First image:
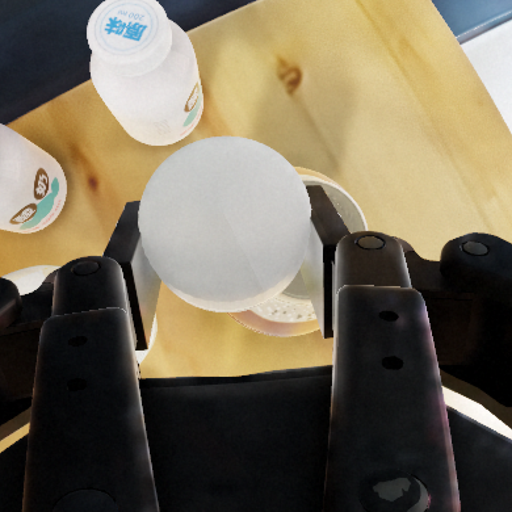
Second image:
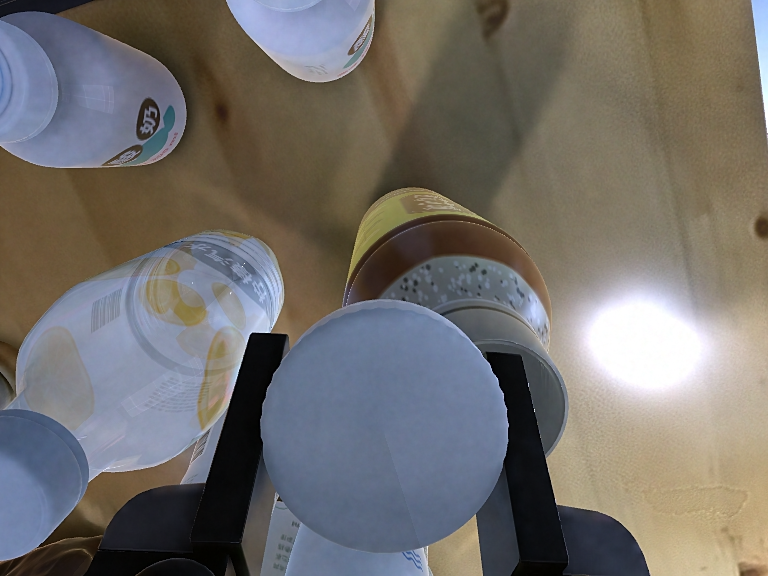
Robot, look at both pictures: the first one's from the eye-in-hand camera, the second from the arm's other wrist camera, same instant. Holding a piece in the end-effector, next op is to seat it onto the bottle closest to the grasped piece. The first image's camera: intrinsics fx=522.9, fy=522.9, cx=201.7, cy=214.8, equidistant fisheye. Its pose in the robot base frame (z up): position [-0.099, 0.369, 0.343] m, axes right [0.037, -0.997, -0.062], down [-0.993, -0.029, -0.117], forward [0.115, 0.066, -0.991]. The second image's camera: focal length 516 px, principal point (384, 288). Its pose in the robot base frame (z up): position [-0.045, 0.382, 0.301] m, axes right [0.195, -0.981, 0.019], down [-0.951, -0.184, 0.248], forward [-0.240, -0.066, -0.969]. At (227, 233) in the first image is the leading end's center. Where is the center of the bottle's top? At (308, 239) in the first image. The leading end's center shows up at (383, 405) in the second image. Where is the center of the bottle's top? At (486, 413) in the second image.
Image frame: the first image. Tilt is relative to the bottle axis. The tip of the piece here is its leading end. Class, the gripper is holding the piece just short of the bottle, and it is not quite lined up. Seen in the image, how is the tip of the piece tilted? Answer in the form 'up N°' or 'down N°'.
down 11°
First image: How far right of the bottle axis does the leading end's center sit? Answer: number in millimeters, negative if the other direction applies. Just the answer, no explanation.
-20.7
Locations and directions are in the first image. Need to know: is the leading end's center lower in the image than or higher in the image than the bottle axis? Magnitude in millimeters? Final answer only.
1.3 mm higher
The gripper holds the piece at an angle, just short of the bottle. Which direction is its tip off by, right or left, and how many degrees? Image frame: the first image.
Right, 2 degrees
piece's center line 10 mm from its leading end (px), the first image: (225, 221)
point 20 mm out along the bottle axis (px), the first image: (321, 233)
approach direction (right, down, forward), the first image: [0.06, 0.12, 0.99]
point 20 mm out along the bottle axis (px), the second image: (513, 474)
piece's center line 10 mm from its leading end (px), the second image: (384, 422)
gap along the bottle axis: 5.3 mm
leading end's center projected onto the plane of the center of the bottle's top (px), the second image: (383, 392)
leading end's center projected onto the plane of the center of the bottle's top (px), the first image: (228, 235)
